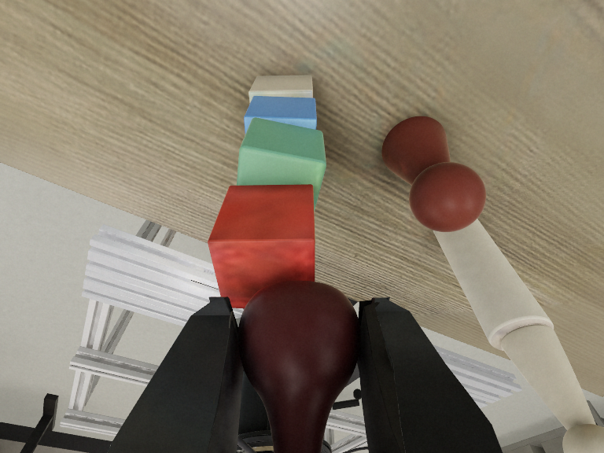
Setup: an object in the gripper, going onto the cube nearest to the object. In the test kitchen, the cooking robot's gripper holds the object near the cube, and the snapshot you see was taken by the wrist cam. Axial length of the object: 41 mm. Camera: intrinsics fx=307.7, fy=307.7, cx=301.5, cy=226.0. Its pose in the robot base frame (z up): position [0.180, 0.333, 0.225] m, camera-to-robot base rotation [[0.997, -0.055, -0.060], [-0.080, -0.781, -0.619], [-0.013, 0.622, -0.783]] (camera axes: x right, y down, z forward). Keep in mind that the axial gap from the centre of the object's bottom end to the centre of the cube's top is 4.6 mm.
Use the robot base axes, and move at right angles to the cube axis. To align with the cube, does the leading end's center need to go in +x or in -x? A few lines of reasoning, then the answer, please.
Move right ≈ -10.5 mm, along [0.99, -0.17, 0.00]
Move away from the camera ≈ -4.5 mm, along [-0.17, -0.99, 0.00]
x: -10.5 × 0.99 + -4.5 × -0.17 = -9.6 mm
Final answer: -x
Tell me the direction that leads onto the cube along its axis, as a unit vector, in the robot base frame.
[0.00, 0.00, -1.00]
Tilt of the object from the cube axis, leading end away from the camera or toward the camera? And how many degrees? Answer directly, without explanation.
12° toward
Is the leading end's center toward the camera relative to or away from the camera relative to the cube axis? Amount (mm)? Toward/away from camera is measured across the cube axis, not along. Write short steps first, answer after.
Leading end at (299, 304), cube at (265, 279)
Gap along the axis ≈ 4.6 mm
Pushed straight on, it lands at (300, 291)
Its miss has a component of 9.9 px away from the camera
Scale that way ≈ 2.23 px/mm
Offset = 9.9 / 2.23 = 4.4 mm
Final answer: 4.4 mm away
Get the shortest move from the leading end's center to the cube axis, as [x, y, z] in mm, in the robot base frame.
[-9.6, 6.2, 0.0]
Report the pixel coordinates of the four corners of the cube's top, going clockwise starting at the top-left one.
(204, 239), (318, 241), (314, 311), (222, 310)
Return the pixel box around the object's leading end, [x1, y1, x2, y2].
[249, 278, 350, 323]
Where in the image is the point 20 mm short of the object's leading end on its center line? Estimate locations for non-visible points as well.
(298, 378)
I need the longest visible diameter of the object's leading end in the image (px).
102
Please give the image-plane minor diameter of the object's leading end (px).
45
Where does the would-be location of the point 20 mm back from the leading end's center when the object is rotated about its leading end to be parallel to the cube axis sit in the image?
(298, 372)
